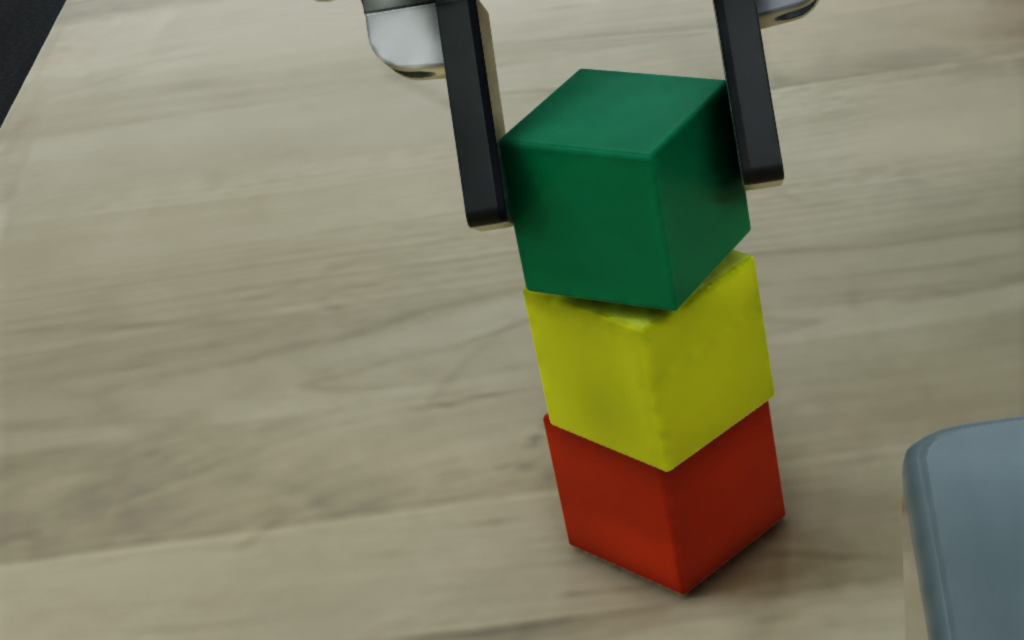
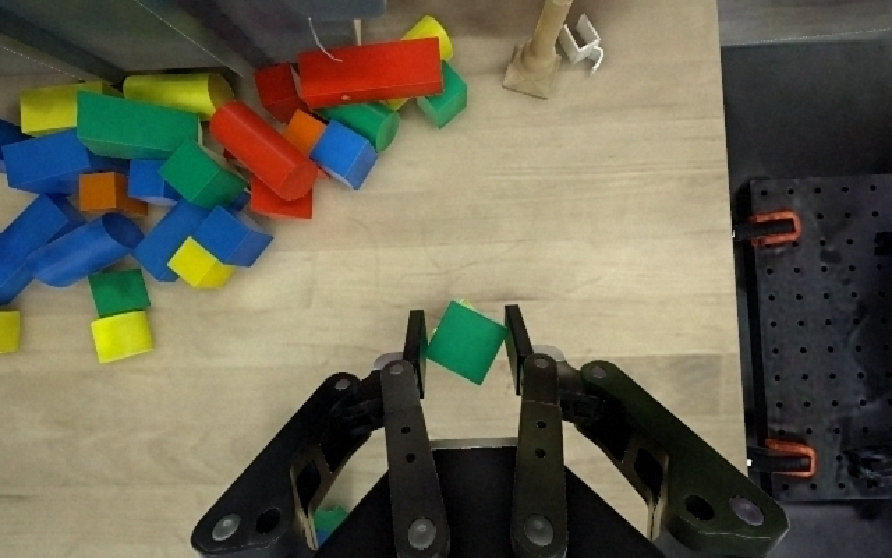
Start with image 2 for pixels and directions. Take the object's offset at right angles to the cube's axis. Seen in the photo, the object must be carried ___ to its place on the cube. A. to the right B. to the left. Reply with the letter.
A

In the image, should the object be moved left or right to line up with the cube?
Right

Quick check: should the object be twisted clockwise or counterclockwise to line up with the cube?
clockwise

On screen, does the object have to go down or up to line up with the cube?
Down

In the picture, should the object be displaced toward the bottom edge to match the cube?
Yes

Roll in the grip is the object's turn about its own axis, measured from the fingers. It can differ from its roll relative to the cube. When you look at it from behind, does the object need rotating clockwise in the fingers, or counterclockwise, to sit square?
counterclockwise
